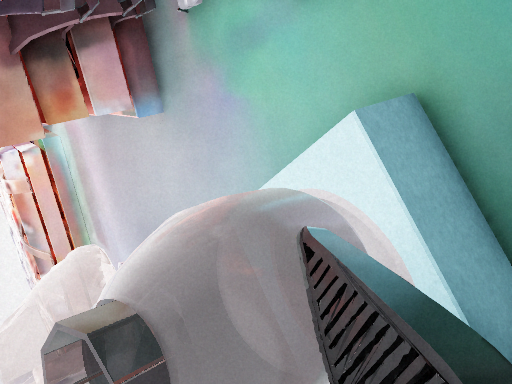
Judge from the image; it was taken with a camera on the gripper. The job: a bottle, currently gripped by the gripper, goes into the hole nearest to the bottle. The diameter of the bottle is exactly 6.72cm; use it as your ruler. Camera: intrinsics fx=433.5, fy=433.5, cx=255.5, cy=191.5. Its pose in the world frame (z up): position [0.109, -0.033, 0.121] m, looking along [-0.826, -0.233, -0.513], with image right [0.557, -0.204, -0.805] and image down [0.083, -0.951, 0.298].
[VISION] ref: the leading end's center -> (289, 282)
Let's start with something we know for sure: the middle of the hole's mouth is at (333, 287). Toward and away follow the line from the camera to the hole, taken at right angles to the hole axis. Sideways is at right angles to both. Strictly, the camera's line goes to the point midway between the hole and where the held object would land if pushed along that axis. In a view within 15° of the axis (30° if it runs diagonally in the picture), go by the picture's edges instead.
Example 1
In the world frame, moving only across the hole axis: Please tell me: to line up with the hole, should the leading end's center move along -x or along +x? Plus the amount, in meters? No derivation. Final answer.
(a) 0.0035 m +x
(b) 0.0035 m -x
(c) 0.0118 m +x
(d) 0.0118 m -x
a
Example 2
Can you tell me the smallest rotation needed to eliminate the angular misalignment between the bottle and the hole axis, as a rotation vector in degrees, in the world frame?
[12, -19, 0]
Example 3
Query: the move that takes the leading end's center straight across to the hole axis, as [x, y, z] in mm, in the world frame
[3.5, -8.2, 0.0]
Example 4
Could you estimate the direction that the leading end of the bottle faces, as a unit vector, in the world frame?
[-0.33, -0.20, -0.92]
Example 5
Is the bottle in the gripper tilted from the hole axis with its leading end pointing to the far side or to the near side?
far side
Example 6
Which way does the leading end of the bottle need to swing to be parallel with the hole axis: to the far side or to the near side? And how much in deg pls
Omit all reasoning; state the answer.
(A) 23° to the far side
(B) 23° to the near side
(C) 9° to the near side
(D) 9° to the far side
B
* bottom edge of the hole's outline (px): (384, 377)
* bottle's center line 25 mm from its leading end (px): (244, 306)
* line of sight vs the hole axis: 55°
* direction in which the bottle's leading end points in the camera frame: [0.60, -0.12, 0.79]
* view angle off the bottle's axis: 38°
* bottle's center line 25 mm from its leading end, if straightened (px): (228, 315)
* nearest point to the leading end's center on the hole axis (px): (299, 306)
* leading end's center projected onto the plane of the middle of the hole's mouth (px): (323, 264)
